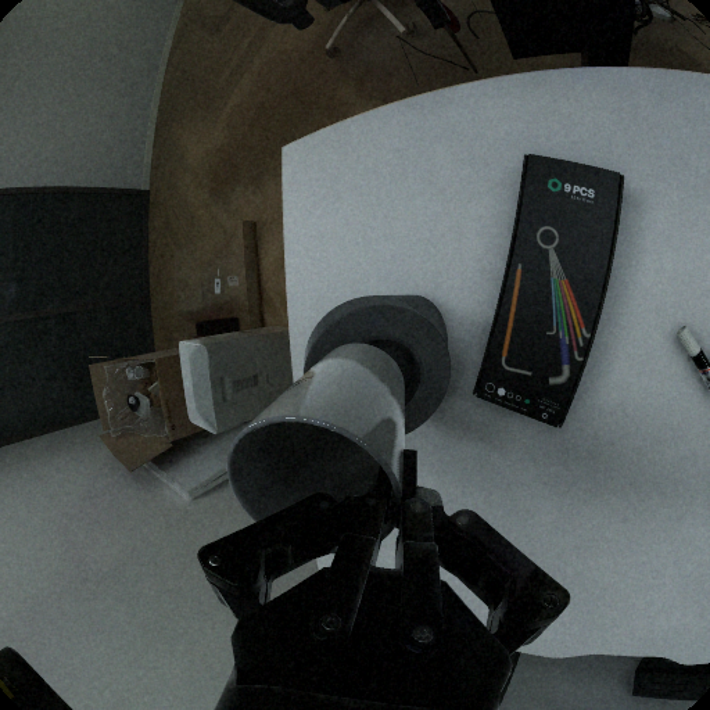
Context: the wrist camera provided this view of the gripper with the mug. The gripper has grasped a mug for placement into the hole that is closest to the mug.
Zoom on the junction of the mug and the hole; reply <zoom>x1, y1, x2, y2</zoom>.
<zoom>170, 260, 480, 570</zoom>
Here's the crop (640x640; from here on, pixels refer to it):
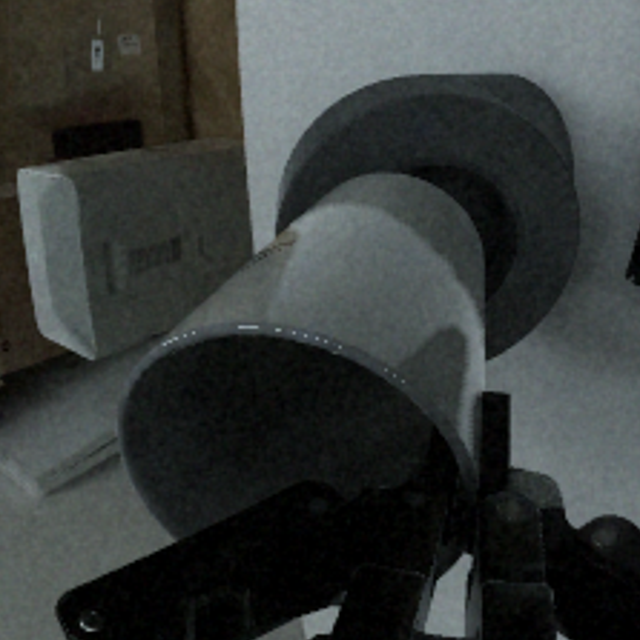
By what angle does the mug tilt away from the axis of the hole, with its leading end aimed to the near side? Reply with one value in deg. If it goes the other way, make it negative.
-8
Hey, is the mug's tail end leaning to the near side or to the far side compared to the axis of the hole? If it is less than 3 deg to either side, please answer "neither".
Near side
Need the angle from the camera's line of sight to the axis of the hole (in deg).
27 deg
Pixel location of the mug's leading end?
(390, 261)
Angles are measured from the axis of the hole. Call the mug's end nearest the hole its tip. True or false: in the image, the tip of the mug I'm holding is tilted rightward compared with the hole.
True
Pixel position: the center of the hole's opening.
(433, 248)
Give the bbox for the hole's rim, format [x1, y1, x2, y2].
[345, 165, 517, 323]
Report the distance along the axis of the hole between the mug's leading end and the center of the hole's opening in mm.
Unclear at this size: about 16 to 46 mm. A closer look would help.
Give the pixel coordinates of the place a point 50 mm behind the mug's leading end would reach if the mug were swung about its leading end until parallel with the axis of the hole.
(411, 330)
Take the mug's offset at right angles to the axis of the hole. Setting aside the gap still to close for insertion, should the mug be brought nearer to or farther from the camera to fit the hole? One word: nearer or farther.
farther
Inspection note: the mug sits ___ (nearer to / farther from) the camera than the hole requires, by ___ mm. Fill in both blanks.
Nearer to, 13.8 mm
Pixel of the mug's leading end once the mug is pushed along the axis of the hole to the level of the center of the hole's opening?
(383, 235)
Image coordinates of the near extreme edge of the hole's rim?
(405, 171)
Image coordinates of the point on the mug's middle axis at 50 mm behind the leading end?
(361, 325)
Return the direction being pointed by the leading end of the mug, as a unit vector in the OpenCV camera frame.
[0.19, -0.32, 0.93]
